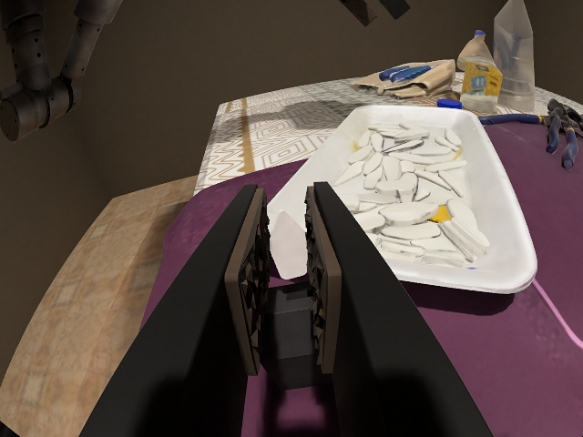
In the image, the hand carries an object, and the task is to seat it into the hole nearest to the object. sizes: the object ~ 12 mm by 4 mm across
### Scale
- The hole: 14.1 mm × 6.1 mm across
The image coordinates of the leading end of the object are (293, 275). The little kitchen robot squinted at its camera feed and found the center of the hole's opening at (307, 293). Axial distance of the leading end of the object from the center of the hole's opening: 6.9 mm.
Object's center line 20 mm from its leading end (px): (283, 214)
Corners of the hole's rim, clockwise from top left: (286, 293), (327, 286), (329, 292), (286, 300)
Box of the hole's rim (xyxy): [286, 286, 329, 300]
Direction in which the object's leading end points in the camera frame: [0.16, 0.98, 0.13]
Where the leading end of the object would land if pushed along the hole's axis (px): (297, 295)
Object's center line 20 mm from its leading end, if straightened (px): (281, 214)

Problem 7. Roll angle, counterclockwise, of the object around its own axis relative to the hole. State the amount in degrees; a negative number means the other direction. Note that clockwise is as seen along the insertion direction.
10

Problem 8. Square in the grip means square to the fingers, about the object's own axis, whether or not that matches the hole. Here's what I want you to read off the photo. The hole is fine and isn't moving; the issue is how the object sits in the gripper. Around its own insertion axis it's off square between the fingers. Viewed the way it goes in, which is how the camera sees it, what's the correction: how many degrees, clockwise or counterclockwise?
9 degrees clockwise

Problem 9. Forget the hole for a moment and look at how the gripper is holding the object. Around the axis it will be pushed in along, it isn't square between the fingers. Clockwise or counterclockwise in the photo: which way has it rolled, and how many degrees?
counterclockwise, 9 degrees

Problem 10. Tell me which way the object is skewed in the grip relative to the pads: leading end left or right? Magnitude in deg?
Right, 7 degrees
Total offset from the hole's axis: 0.32 cm
